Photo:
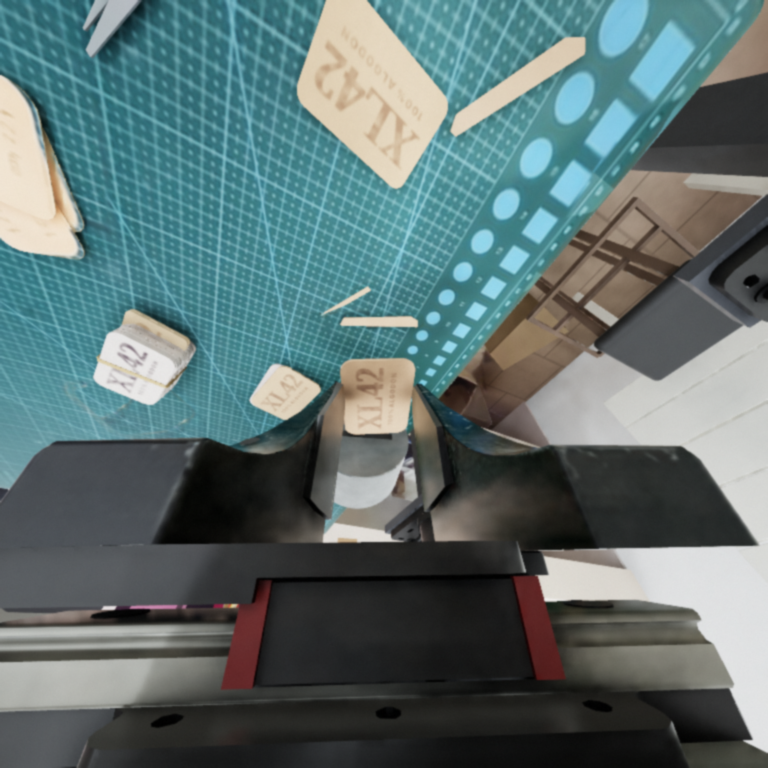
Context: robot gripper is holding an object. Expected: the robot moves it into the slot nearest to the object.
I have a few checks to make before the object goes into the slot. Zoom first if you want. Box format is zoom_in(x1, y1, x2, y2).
zoom_in(280, 320, 450, 490)
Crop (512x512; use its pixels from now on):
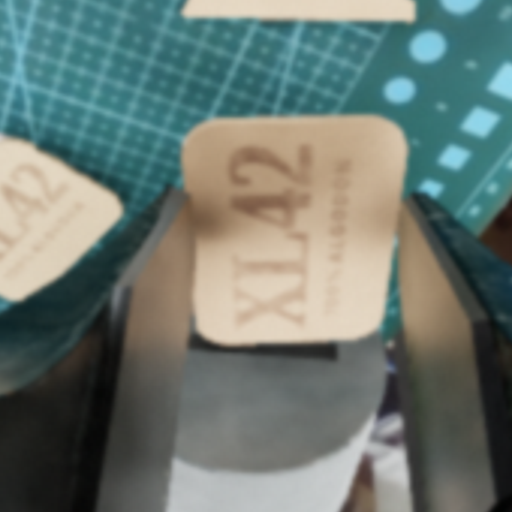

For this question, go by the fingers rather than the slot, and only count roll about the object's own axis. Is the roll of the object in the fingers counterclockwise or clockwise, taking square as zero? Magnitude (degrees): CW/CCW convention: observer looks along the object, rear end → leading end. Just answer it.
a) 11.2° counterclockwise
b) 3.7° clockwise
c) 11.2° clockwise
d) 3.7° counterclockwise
d

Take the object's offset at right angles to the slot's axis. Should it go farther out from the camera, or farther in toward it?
Farther out from the camera, 9 mm.

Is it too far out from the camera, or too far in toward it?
Too far in toward the camera, 9 mm.

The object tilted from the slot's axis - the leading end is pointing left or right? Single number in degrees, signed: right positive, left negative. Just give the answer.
6.6

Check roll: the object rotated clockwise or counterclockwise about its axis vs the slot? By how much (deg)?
Counterclockwise, 3.3°
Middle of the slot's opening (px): (249, 345)
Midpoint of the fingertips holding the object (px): (294, 185)
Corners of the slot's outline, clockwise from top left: (160, 330), (337, 344), (338, 360), (158, 347)
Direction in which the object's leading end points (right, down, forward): [-0.04, 0.76, 0.65]
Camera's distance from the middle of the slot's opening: 19.5 cm
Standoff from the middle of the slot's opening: 17 mm
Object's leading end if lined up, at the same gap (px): (257, 300)
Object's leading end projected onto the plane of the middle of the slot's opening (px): (280, 383)
